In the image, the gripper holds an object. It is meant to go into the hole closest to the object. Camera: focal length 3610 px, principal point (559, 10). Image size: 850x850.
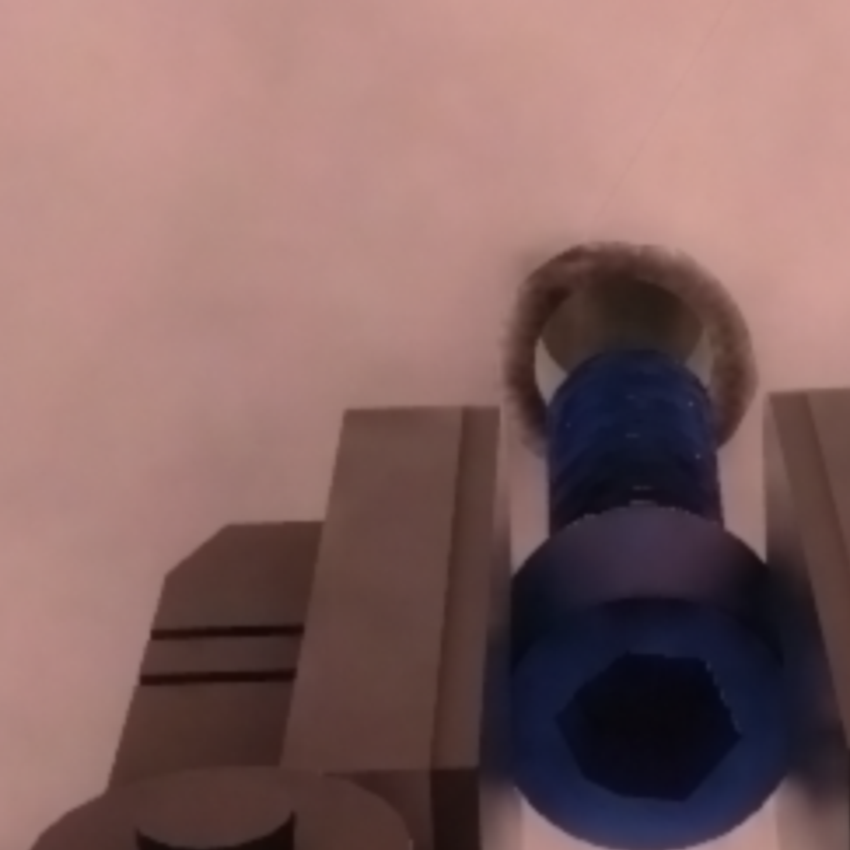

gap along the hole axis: 2.6 mm
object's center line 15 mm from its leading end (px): (638, 572)
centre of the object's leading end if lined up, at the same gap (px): (625, 379)
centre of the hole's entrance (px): (624, 364)
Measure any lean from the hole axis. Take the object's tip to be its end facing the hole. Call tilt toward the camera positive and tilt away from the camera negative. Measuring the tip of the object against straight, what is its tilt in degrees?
+10°
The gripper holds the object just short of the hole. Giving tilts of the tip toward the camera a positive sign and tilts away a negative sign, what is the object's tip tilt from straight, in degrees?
+10°
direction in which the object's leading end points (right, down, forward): [-0.01, -0.35, 0.93]
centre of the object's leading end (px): (629, 418)
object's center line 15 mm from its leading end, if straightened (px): (635, 520)
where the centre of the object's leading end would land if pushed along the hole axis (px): (628, 403)
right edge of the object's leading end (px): (712, 413)
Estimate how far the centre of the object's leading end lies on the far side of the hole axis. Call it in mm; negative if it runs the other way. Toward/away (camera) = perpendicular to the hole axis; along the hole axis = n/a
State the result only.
2.0
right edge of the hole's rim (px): (714, 359)
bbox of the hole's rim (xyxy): [536, 277, 713, 450]
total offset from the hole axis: 2.0 mm
